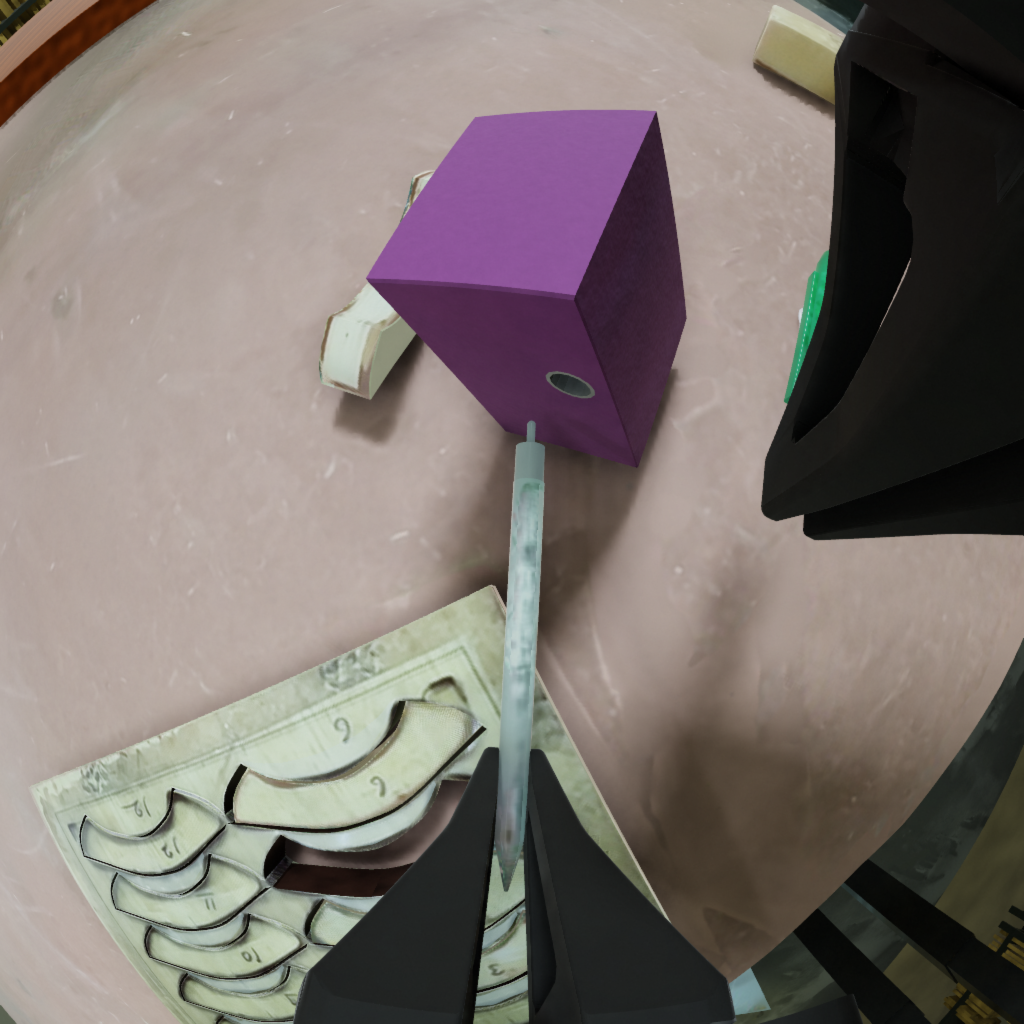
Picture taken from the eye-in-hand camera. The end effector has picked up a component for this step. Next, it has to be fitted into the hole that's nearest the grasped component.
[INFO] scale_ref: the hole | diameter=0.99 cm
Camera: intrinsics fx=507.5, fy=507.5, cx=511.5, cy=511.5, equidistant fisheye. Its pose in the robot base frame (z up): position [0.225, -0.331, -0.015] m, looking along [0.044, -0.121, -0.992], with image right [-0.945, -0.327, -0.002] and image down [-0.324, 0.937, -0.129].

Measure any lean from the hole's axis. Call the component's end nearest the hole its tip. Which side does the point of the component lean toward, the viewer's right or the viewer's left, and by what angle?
The viewer's left, 18°

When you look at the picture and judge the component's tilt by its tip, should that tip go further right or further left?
The tip should go further right.

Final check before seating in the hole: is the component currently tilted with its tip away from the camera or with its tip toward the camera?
It is tilted with its tip 8° away from the camera.

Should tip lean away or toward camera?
toward

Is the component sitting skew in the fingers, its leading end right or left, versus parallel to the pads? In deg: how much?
0°

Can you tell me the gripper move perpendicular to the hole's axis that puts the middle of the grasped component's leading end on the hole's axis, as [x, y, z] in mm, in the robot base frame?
[-6.3, 0.3, 16.8]

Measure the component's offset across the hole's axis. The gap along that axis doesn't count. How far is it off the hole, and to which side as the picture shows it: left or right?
5.3 mm to the left

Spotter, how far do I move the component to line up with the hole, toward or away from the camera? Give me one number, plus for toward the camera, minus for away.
+17.2 mm

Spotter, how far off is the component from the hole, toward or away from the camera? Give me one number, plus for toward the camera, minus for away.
-17.2 mm

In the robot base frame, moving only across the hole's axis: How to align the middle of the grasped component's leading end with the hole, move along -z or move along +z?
+z

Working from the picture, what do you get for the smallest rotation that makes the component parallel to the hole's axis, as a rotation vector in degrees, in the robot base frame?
[-6, 0, -19]

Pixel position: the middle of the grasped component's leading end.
(531, 420)

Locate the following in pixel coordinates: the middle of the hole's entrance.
(570, 385)

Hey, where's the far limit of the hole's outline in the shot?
(566, 392)

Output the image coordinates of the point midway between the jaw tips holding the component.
(512, 764)

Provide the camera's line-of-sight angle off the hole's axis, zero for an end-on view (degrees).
67°

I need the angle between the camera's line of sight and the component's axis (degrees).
66°

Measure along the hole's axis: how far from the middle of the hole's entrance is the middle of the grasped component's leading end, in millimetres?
6.0 mm

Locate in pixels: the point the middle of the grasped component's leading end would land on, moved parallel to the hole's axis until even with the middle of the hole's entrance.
(540, 400)

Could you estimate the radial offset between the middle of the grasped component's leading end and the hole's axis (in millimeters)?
18.0 mm
